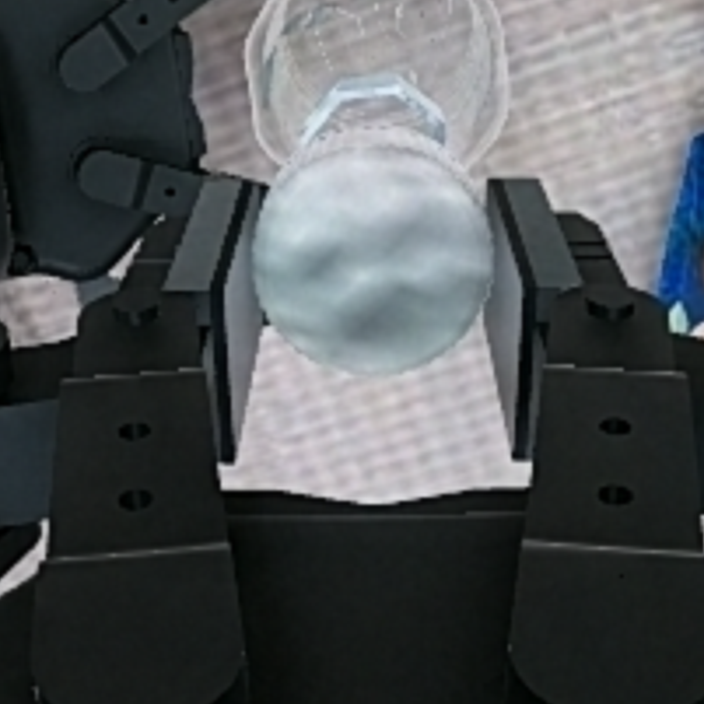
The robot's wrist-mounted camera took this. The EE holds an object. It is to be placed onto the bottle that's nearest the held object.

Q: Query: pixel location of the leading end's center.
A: [372, 231]
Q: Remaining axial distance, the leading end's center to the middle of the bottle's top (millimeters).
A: Can't tell exactly from nearly end-on: probably 16 to 37 mm. A side view would help.
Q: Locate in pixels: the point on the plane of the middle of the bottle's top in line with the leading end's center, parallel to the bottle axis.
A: [374, 175]
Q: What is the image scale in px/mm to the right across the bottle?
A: 6.0
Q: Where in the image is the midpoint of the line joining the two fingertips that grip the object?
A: [372, 264]
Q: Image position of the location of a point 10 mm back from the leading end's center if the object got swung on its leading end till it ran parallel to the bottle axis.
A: [371, 253]
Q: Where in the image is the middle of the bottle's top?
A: [375, 159]
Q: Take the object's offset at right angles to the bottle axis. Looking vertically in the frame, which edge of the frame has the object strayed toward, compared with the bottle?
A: The bottom edge
